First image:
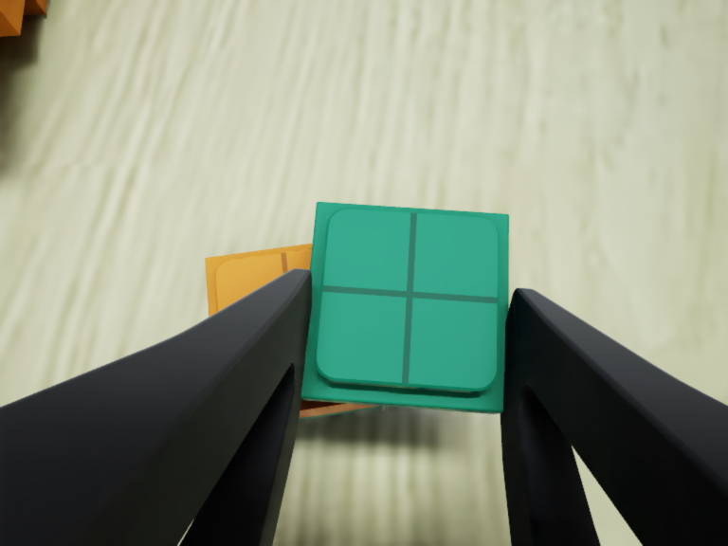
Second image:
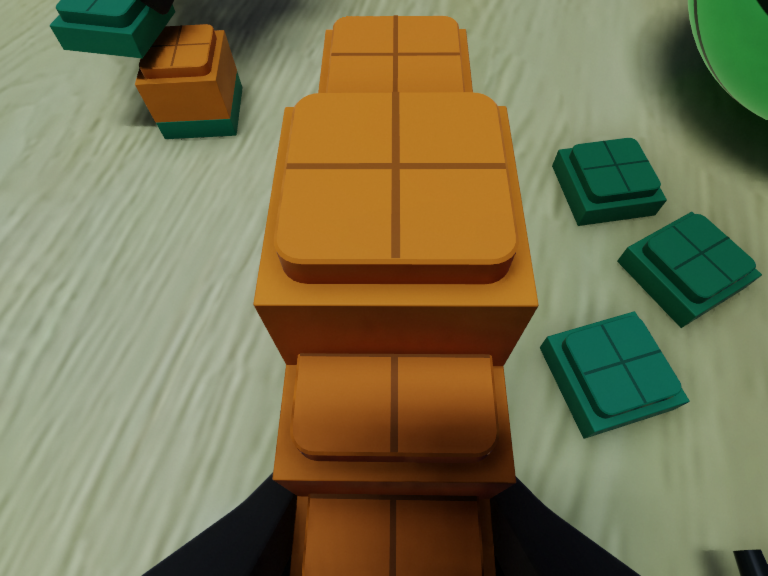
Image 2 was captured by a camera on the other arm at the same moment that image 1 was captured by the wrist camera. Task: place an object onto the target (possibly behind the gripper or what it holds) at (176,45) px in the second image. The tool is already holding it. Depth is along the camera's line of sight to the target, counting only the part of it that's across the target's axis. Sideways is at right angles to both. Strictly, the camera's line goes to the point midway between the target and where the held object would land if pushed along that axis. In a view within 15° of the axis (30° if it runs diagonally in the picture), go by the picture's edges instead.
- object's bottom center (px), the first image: (403, 313)
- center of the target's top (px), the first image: (290, 319)
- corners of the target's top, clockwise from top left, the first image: (211, 259), (353, 240), (375, 382), (221, 405)
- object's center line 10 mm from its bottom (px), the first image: (407, 300)
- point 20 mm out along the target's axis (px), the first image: (275, 288)
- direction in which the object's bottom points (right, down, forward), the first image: [0.00, 0.26, 0.96]
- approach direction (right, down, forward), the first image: [-0.01, 0.31, 0.95]
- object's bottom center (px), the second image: (121, 30)
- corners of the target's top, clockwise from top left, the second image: (148, 25), (214, 22), (206, 65), (135, 68)
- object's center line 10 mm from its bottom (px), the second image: (109, 4)
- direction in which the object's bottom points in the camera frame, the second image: [0.00, 0.52, 0.85]
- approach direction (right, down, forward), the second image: [0.02, 0.48, 0.87]
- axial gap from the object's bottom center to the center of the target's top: 5.1 mm
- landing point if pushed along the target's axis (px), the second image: (127, 42)
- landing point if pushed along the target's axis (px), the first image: (401, 319)
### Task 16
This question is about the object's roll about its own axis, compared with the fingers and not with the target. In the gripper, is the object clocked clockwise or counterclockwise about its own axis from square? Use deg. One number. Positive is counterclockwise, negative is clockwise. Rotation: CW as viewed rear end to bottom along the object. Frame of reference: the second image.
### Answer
1
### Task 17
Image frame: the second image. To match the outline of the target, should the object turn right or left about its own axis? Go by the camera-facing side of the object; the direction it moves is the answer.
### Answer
right
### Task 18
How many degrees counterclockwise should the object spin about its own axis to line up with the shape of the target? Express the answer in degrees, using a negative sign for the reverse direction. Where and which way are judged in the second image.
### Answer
13
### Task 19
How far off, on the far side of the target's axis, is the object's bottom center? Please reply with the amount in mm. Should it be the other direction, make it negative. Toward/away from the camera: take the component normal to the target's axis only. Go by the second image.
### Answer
11.1
